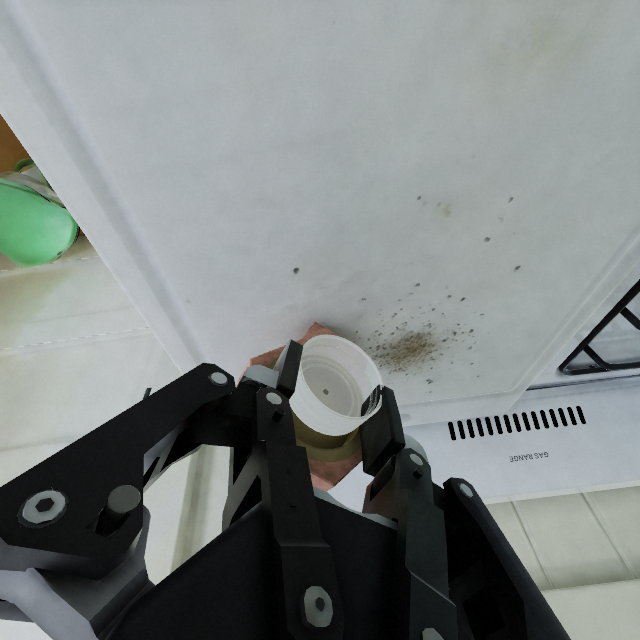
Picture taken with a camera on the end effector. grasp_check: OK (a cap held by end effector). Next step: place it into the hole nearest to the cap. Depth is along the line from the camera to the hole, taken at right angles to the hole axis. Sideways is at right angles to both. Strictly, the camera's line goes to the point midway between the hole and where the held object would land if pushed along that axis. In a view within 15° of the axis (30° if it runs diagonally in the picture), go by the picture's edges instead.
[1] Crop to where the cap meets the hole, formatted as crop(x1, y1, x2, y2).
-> crop(240, 330, 420, 510)
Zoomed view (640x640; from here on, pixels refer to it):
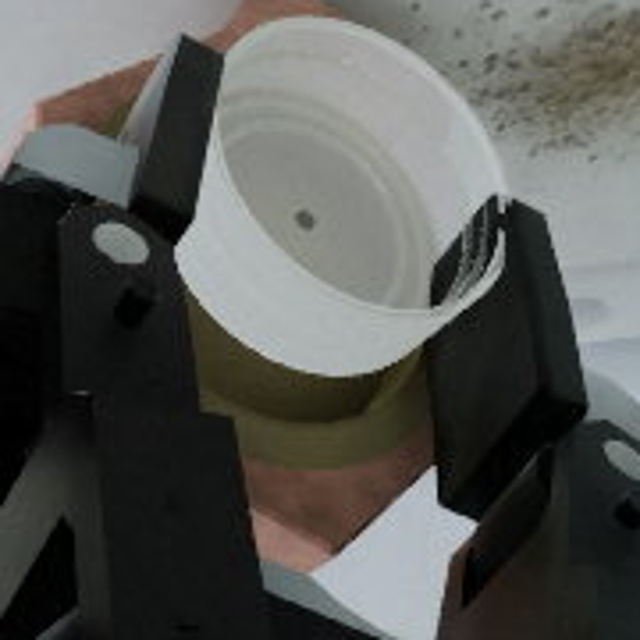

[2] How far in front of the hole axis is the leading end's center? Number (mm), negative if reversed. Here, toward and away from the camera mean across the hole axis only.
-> -2

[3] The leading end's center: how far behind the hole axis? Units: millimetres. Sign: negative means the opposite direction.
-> 2

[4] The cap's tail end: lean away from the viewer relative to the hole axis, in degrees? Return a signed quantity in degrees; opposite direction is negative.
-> 0

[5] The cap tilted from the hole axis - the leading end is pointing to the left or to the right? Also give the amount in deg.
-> 0°

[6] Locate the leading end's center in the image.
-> x=302, y=223

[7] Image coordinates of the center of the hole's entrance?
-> x=280, y=246

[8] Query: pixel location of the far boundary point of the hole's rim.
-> x=365, y=157

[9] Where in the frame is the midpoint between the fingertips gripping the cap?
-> x=325, y=170

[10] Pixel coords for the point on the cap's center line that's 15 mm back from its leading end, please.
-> x=355, y=166

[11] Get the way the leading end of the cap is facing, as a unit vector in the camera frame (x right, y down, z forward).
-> [-0.45, 0.63, 0.63]

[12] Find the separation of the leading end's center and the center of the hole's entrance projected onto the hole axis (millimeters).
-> 4 mm

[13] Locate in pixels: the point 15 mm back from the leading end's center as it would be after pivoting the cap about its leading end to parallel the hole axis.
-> x=355, y=167

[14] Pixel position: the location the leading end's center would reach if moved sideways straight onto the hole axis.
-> x=293, y=232

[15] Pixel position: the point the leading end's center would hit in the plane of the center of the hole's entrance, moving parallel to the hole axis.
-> x=289, y=237

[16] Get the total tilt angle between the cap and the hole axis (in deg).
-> 0°
